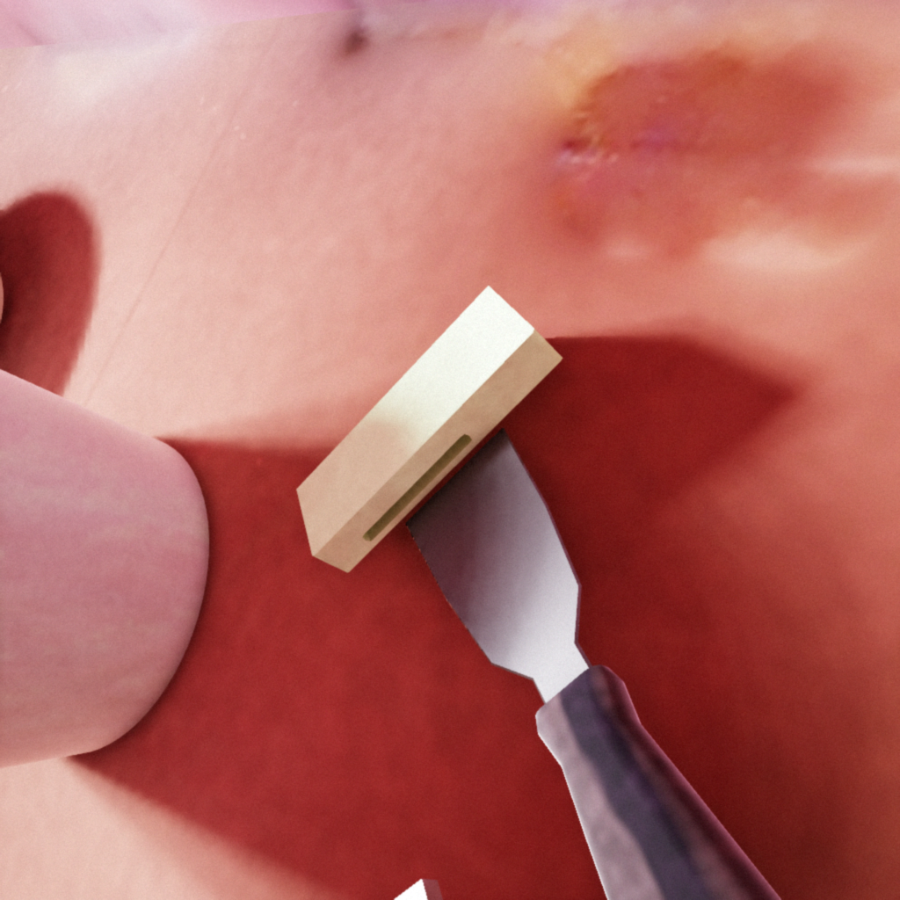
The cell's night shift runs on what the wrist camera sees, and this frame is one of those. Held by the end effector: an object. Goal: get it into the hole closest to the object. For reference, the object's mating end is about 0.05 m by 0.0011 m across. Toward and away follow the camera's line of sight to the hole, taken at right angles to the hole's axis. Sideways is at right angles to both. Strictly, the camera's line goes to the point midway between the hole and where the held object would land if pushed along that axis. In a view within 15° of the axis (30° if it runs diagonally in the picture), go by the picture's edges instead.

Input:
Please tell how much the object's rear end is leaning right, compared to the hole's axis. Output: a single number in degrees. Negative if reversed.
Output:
-1

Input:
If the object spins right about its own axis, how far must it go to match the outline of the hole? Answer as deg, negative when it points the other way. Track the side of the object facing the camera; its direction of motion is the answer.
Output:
0

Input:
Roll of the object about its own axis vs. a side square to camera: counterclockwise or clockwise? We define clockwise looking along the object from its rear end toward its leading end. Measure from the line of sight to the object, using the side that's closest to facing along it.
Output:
counterclockwise

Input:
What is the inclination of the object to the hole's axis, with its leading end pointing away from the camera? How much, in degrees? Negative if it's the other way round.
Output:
-1
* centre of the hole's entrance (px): (416, 489)
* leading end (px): (453, 477)
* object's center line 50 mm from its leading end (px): (508, 576)
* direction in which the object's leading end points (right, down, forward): [-0.32, -0.55, 0.77]
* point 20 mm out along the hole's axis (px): (433, 525)
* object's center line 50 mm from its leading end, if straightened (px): (509, 575)
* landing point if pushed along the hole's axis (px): (453, 476)
